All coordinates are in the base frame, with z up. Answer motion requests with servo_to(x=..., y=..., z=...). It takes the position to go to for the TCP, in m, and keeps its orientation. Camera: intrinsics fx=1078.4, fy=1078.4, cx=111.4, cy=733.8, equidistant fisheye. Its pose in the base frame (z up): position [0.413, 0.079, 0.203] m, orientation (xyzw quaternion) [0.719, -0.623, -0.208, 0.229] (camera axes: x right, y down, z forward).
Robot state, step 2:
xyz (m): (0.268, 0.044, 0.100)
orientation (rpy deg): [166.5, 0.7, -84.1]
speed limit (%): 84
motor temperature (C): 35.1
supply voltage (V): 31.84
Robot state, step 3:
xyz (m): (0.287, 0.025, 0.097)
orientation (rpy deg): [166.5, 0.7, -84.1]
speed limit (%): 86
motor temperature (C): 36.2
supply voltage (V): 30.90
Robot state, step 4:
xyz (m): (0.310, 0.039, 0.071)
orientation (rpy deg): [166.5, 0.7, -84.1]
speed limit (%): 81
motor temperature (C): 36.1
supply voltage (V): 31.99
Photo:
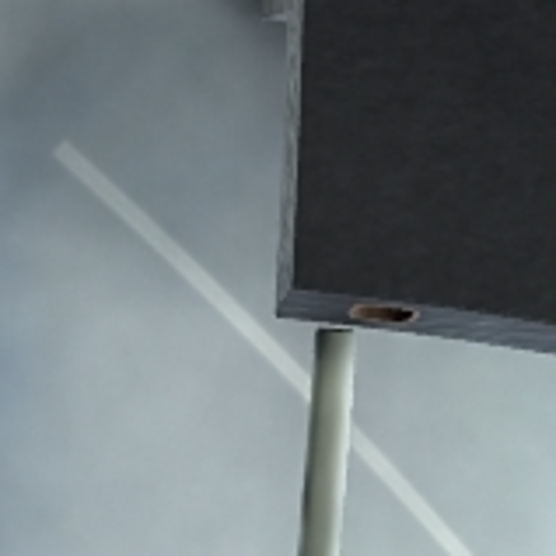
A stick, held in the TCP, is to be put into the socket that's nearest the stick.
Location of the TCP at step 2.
(0.268, 0.044, 0.100)
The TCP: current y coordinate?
0.039 m
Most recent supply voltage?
31.99 V
